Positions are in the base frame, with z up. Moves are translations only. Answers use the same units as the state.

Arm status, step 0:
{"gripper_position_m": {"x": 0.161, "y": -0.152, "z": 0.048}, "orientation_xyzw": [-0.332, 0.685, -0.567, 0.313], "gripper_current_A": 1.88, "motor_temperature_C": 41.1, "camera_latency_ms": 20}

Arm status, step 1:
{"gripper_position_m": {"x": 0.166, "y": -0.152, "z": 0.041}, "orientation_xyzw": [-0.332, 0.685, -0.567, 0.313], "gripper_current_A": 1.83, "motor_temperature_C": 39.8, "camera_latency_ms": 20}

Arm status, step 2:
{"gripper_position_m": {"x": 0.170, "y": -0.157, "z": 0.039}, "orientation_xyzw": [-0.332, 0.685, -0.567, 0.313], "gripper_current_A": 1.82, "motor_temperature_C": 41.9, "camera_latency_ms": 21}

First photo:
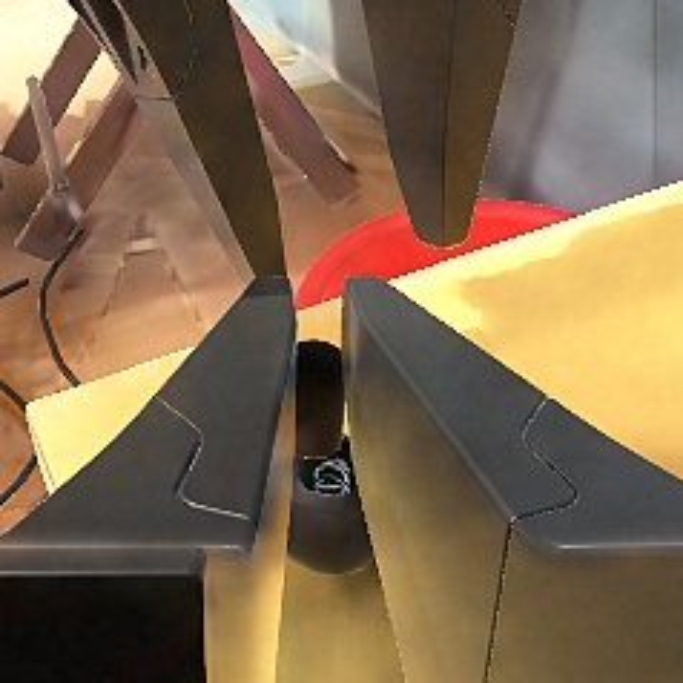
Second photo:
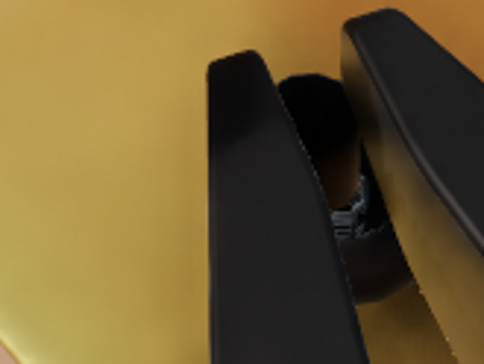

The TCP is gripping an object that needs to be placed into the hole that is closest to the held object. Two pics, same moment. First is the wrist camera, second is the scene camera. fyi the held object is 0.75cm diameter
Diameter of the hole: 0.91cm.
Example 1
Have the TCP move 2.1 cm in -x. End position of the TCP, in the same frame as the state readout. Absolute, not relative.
{"x": 0.149, "y": -0.157, "z": 0.039}

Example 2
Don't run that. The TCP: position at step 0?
{"x": 0.161, "y": -0.152, "z": 0.048}
